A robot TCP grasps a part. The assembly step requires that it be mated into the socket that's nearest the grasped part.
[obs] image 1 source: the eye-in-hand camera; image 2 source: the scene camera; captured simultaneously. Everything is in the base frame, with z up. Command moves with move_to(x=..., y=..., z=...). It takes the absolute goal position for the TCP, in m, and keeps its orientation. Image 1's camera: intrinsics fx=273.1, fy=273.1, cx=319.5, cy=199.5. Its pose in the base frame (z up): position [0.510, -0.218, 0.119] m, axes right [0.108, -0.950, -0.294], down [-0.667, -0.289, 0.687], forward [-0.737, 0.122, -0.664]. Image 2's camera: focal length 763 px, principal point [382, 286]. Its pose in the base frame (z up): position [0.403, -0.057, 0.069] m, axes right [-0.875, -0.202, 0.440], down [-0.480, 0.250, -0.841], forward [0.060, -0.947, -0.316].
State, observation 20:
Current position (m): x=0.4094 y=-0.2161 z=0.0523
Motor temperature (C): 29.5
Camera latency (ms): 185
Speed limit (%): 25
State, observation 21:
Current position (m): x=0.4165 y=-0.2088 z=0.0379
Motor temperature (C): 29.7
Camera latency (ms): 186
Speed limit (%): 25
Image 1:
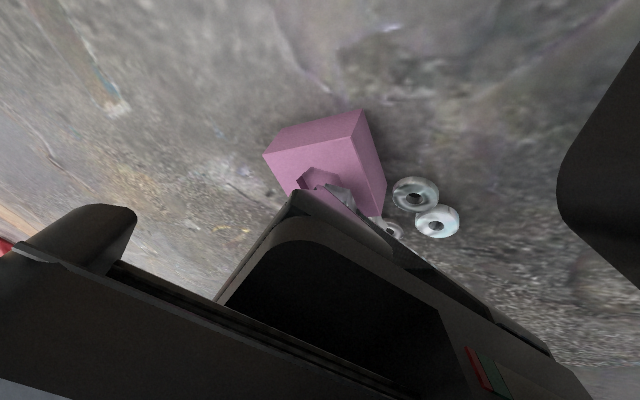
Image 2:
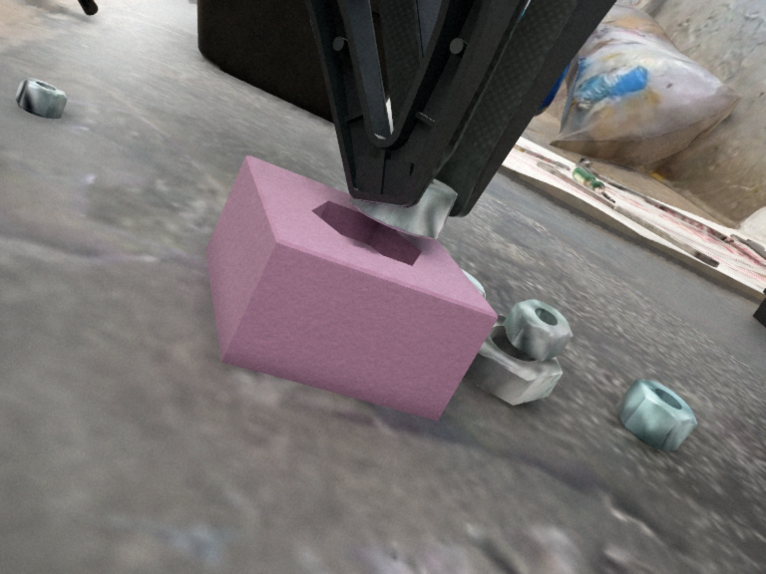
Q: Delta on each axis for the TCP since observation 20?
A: x=0.0071 y=0.0073 z=-0.0144

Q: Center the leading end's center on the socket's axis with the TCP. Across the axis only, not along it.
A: move_to(x=0.4194, y=-0.2010, z=0.0379)
